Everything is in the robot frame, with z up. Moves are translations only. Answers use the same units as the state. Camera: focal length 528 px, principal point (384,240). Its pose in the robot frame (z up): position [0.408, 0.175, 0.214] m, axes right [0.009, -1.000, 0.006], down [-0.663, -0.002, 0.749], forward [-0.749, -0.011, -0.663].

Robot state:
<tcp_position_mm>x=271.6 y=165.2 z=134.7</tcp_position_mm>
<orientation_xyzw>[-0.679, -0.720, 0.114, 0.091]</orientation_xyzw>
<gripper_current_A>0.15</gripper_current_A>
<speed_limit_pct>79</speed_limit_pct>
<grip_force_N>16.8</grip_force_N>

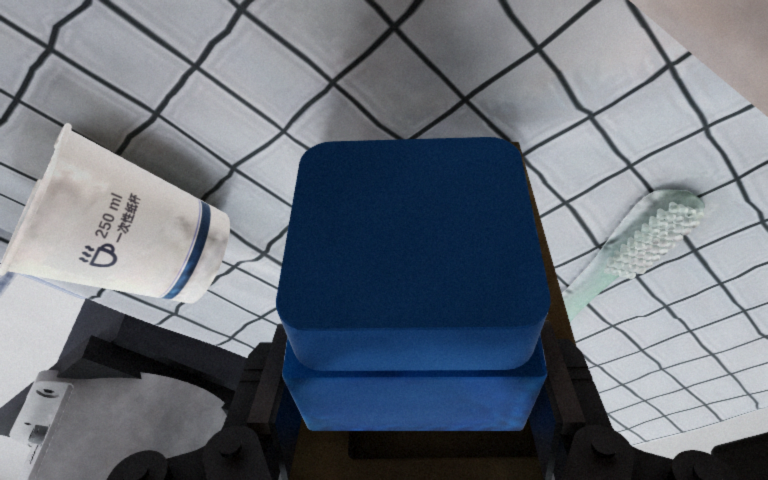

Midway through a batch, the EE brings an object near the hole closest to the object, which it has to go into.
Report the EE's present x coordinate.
271.6 mm
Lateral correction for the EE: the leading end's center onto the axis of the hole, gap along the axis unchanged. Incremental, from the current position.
x=0.4 y=-12.7 z=-0.4
